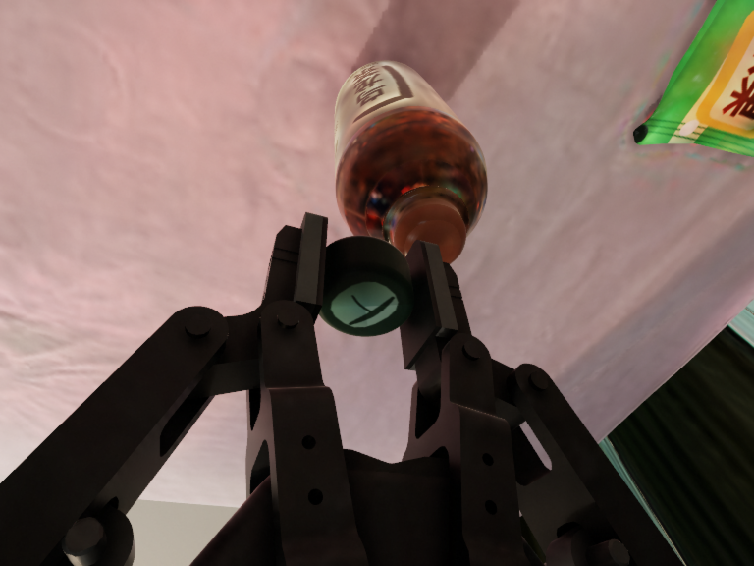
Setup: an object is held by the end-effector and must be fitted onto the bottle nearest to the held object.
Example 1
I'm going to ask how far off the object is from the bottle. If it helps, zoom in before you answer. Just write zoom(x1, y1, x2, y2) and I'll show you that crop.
zoom(140, 20, 520, 400)
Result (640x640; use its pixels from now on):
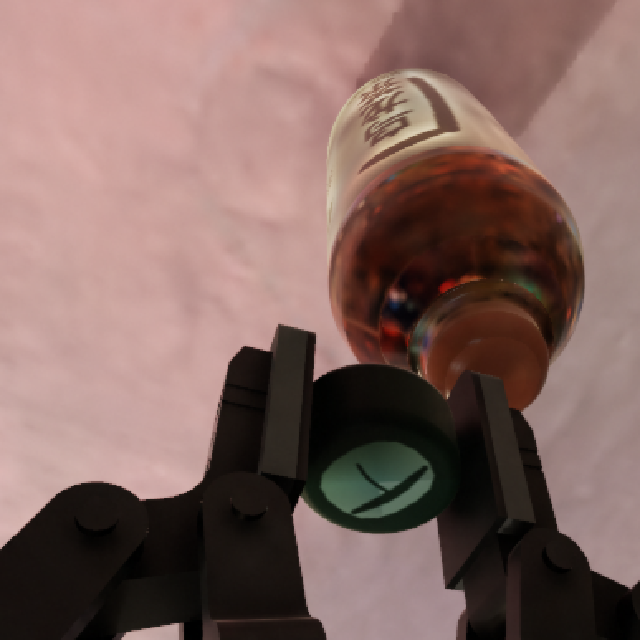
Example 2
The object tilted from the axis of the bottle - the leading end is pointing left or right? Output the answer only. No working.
Right
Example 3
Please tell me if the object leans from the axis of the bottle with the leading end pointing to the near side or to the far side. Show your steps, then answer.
Leading end at (373, 422)
10 mm back along its center line: (375, 459)
If it were straight, that would be at (377, 453)
The difference has a component of 5.5 px to the far side
At about 4.52 px/mm, that's 5.5 / 4.52 = 1.2 mm
Its tail end leans asin(1.2 / 10) = 7° that way, so its leading end points to the near side
Final answer: Near side
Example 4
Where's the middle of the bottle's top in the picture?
(494, 382)
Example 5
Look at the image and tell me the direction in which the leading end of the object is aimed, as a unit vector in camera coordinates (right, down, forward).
[-0.06, -0.68, 0.73]
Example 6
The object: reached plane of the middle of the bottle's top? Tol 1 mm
No
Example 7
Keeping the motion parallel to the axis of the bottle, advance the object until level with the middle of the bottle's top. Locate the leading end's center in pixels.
(368, 389)
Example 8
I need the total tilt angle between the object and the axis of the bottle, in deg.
8
